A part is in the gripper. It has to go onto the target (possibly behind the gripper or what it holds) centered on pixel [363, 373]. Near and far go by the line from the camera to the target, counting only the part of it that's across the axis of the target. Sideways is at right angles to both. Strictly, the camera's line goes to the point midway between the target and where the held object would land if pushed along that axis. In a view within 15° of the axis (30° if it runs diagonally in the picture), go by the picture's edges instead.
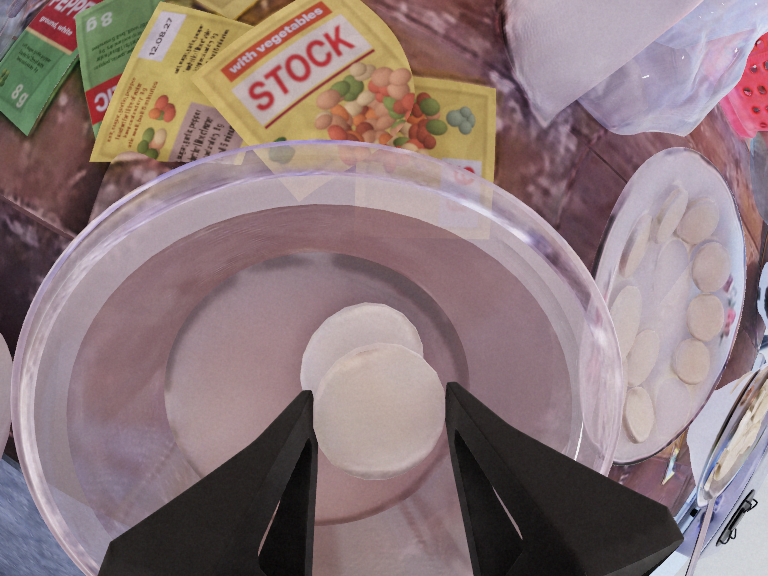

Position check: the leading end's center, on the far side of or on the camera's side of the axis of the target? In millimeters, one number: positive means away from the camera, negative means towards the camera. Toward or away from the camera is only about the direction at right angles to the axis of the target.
3.3
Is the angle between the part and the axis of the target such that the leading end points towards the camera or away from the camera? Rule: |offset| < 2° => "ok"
ok
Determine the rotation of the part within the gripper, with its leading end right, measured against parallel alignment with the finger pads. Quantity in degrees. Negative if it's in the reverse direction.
-10.7
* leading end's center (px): x=380, y=413
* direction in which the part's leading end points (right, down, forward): [-0.22, -0.15, 0.96]
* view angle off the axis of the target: 24.8°
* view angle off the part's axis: 30.9°
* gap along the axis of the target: 25.8 mm
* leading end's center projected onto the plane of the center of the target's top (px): x=365, y=380
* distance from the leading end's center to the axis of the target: 3.3 mm
